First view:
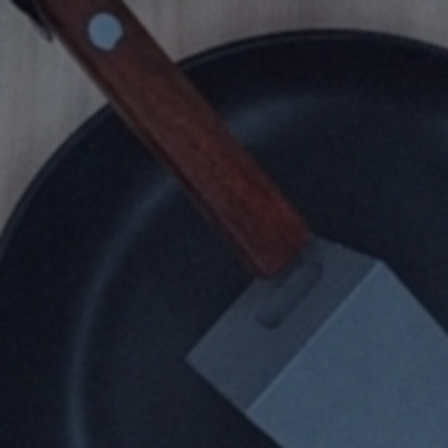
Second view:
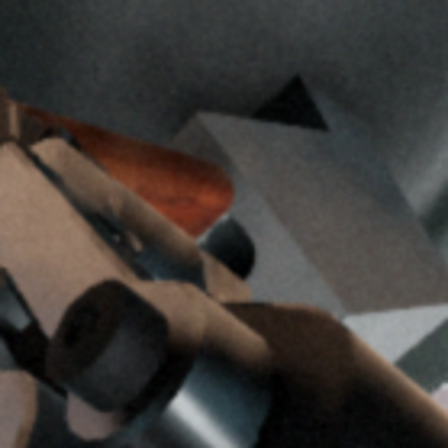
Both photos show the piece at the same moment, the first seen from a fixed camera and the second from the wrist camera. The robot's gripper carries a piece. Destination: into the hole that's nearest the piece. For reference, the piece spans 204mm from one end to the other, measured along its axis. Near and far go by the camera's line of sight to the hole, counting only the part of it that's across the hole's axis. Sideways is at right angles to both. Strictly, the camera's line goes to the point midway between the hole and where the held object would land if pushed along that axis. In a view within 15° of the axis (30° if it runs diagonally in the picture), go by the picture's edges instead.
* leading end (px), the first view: (286, 257)
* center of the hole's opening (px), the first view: (290, 294)
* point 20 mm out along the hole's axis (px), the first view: (231, 234)
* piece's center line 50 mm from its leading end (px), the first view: (140, 80)
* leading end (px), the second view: (194, 206)
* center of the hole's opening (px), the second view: (203, 265)
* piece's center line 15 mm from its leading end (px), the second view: (153, 195)
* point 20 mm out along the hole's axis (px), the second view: (146, 267)
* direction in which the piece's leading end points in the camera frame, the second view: [0.52, 0.20, 0.83]
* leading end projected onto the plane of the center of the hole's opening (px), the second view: (204, 206)
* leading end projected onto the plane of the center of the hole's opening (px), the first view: (295, 267)
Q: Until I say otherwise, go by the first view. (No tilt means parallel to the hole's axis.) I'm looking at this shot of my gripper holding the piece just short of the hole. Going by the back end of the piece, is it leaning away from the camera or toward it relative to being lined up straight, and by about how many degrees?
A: Away from the camera, 4°
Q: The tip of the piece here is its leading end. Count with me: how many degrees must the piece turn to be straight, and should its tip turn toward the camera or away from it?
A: 4 degrees, away from the camera.
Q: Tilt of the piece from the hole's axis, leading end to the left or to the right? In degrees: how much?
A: left, 4°
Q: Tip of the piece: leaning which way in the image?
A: Left
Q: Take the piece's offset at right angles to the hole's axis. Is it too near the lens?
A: No
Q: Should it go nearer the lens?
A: Yes
